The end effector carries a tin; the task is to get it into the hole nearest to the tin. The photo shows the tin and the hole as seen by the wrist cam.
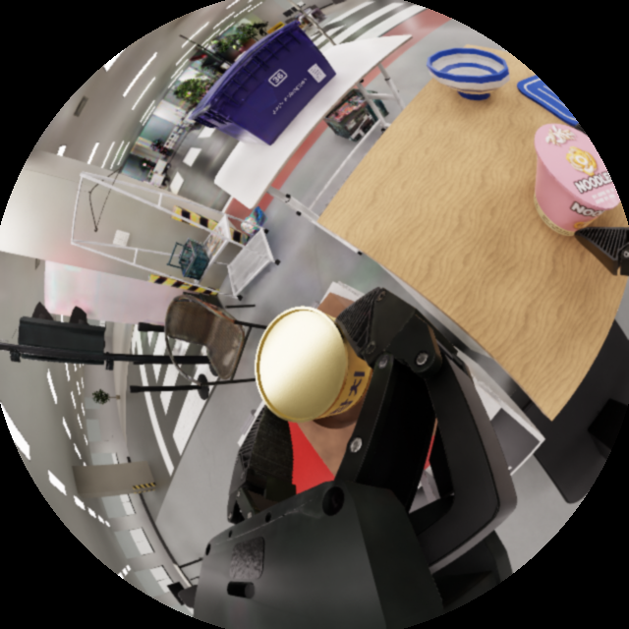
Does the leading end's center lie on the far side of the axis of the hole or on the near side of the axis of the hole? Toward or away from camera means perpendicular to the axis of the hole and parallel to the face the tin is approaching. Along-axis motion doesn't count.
near side
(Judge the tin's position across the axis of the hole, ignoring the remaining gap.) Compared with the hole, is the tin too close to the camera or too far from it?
Too close
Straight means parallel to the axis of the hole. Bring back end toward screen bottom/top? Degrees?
Toward screen bottom, 7°
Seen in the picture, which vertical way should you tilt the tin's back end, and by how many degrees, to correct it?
Down, 7°
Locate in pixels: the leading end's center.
(327, 367)
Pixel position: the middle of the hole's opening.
(328, 385)
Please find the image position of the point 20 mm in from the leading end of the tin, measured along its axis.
(311, 365)
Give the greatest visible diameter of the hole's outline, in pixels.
89
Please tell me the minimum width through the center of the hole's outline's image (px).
76
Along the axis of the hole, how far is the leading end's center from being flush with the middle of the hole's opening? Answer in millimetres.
11.7 mm
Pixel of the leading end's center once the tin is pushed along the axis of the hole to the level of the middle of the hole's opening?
(334, 366)
